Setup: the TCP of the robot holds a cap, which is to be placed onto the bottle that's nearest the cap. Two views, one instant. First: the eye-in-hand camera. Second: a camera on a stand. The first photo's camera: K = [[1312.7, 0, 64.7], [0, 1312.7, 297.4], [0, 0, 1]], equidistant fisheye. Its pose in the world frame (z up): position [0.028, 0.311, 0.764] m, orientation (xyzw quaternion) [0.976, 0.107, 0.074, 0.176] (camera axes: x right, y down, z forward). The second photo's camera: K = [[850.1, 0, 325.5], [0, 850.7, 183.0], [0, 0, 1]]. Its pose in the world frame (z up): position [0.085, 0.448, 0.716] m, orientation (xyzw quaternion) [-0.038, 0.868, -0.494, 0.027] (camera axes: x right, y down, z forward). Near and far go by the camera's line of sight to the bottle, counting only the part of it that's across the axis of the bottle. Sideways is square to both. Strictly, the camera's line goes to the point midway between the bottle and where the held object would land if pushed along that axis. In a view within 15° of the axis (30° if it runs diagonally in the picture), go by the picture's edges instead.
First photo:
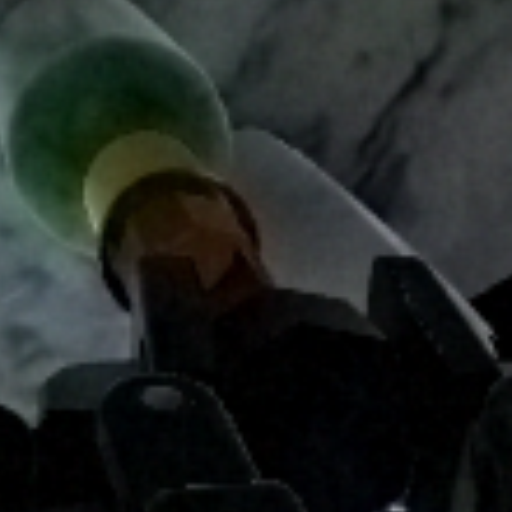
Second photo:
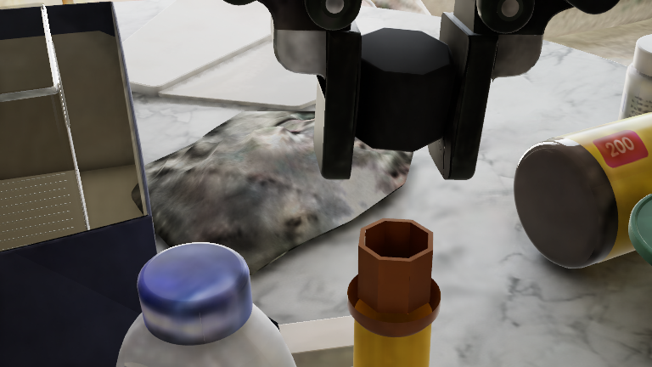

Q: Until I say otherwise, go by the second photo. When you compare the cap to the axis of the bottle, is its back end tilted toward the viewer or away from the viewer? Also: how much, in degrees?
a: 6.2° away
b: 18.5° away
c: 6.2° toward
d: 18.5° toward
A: c
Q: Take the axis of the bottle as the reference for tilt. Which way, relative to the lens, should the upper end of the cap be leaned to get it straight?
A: Away from the lens
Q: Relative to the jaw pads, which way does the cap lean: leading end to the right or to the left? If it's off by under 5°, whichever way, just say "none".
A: none
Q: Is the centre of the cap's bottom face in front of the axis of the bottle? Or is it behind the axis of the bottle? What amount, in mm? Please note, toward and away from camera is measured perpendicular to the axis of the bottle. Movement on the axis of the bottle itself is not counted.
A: In front, 2.0 mm
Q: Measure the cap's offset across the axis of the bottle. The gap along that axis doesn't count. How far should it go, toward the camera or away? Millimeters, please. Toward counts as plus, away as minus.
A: -2.0 mm
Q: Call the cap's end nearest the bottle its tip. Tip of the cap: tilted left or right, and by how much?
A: Left by 5.3°
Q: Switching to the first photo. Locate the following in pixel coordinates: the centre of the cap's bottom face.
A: [280, 383]
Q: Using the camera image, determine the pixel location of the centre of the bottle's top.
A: [203, 293]
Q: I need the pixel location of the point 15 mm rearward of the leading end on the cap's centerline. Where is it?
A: [306, 422]
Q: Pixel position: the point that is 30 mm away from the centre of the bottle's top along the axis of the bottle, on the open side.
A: [249, 374]
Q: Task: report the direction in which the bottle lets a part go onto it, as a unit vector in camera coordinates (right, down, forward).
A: [-0.11, -0.36, 0.93]
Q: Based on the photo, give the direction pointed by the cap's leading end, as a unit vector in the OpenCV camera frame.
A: [-0.04, -0.24, 0.97]
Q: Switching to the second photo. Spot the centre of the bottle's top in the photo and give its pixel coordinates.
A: [396, 238]
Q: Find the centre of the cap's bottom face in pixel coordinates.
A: [392, 125]
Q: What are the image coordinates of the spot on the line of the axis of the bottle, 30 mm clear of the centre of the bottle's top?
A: [399, 143]
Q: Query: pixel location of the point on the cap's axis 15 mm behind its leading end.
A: [399, 73]
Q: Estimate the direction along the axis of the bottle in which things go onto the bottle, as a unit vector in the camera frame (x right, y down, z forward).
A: [0.01, 0.86, 0.51]
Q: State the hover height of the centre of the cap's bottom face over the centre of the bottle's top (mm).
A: 36.2 mm
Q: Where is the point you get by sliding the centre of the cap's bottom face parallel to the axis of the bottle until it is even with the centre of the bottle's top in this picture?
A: [388, 242]
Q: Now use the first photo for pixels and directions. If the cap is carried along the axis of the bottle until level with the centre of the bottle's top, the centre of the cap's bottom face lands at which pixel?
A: [219, 283]
